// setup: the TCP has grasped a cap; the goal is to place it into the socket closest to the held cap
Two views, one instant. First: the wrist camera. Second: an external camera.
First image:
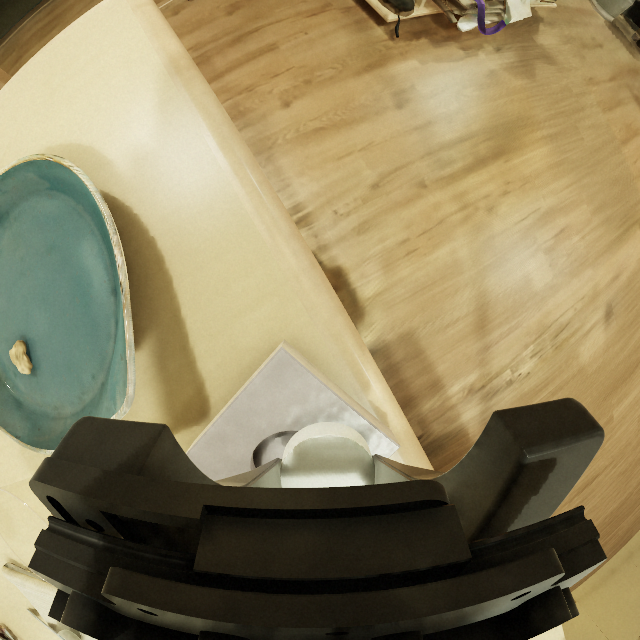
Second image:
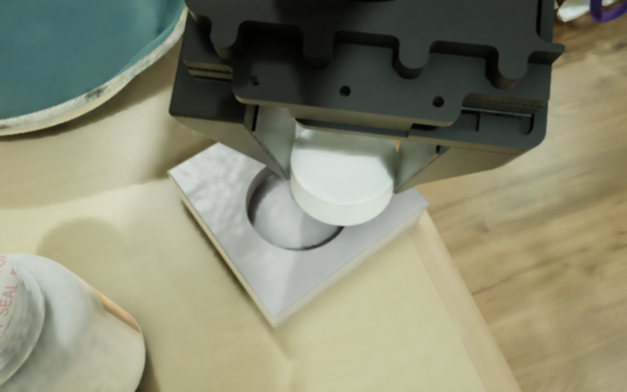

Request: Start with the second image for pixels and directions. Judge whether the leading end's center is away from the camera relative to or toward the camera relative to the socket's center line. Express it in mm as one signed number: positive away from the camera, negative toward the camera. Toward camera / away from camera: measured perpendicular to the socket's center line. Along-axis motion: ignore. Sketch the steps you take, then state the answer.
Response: The second image: leading end at (341, 181), socket at (298, 201)
The first image: leading end at (327, 462), socket at (293, 468)
Let g be the gap along the axis, d the offset away from the second image's camera, and s the offset to the right in the second image
s ≈ 18.0 mm
In the second image it looks 8.8 mm out along the axis: 0.46 g + 0.89 d - 0.09 s = 8.8
In the first image it looks -4.3 mm out along the axis: 0.54 g - 0.83 d - 0.14 s = -4.3
Solving: g = 8.2 mm, d = 7.5 mm
Final answer: 7.5
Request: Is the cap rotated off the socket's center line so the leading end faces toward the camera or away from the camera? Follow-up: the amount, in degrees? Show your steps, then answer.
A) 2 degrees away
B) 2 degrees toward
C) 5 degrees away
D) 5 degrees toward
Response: Leading end at (341, 181)
10 mm back along its center line: (343, 167)
If it were straight, that would be at (344, 169)
The difference has a component of 1.7 px away from the camera
At about 2.06 px/mm, that's 1.7 / 2.06 = 0.8 mm
Its back end leans asin(0.8 / 10) = 5° that way, so its leading end points toward the camera
Final answer: D
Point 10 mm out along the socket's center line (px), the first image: (292, 479)
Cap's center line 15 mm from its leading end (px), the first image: (327, 476)
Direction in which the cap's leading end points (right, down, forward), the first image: [-0.01, -0.03, 1.00]
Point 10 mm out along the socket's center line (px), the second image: (298, 190)
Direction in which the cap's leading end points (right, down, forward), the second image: [-0.01, 0.54, 0.84]
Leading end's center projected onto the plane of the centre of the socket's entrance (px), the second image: (340, 190)
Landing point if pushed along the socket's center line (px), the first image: (326, 454)
